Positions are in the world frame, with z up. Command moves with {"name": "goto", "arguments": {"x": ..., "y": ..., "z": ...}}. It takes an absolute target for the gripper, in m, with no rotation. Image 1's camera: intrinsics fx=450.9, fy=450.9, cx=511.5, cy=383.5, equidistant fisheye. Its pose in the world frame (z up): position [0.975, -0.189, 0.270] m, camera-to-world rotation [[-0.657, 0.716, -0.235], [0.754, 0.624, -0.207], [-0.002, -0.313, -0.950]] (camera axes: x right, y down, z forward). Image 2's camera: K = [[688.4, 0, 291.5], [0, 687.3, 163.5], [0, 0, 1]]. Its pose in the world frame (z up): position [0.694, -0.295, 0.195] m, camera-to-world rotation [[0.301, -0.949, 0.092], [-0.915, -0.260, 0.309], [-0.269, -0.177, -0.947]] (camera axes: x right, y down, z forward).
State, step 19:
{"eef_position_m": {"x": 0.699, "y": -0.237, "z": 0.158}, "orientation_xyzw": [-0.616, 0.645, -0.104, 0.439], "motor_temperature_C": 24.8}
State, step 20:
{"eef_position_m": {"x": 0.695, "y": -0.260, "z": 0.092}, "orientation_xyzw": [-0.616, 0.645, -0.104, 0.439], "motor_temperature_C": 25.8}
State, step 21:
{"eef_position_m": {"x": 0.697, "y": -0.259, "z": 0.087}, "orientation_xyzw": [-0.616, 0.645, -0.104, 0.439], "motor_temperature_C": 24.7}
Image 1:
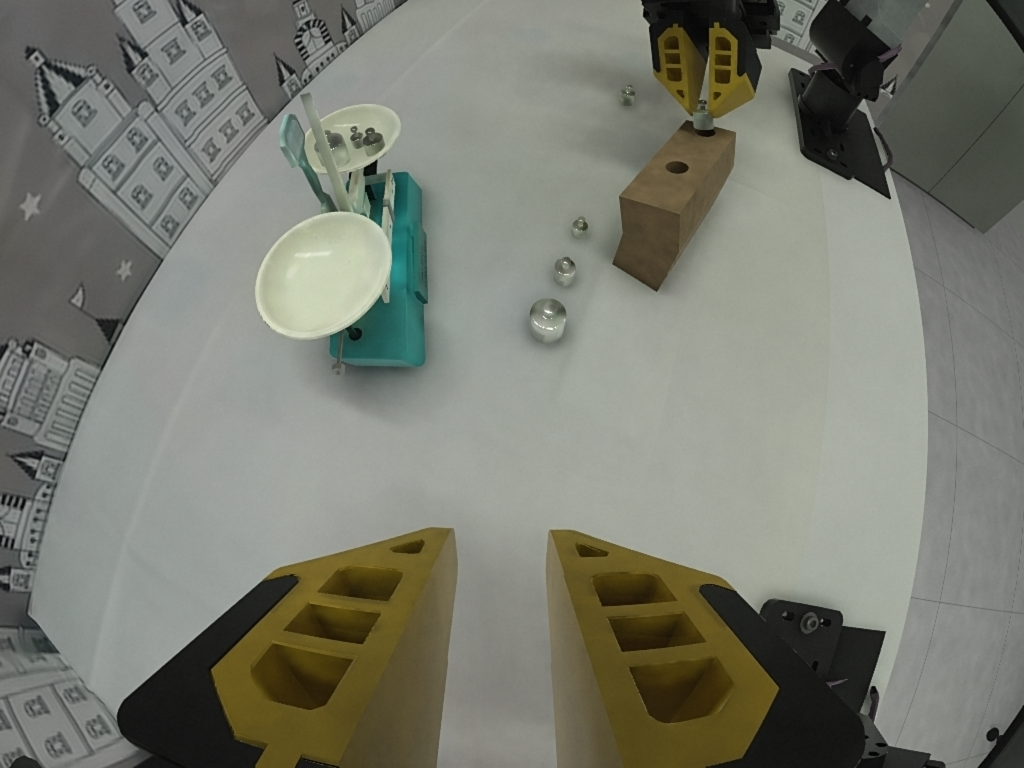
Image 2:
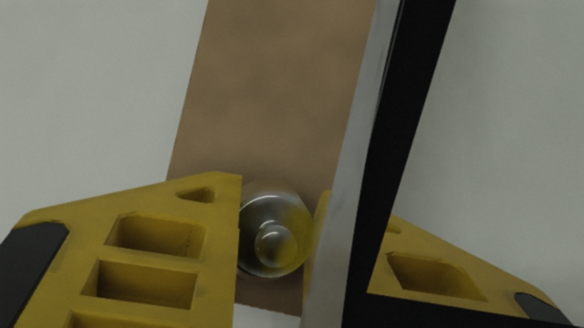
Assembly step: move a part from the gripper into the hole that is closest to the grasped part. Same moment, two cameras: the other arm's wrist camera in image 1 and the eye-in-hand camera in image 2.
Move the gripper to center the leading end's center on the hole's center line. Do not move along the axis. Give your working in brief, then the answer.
Now at {"x": 0.697, "y": -0.259, "z": 0.087}
Move by {"x": -0.004, "y": -0.001, "z": 0.000}
x: 0.697 - 0.004 = 0.693
y: -0.259 - 0.001 = -0.260
z: 0.087 + 0.000 = 0.087
Answer: {"name": "goto", "arguments": {"x": 0.693, "y": -0.260, "z": 0.087}}

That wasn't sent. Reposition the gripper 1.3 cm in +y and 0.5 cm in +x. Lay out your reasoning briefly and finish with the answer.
Now at {"x": 0.697, "y": -0.259, "z": 0.087}
Move by {"x": 0.005, "y": 0.013, "z": 0.000}
x: 0.697 + 0.005 = 0.702
y: -0.259 + 0.013 = -0.246
z: 0.087 + 0.000 = 0.087
Answer: {"name": "goto", "arguments": {"x": 0.702, "y": -0.246, "z": 0.087}}
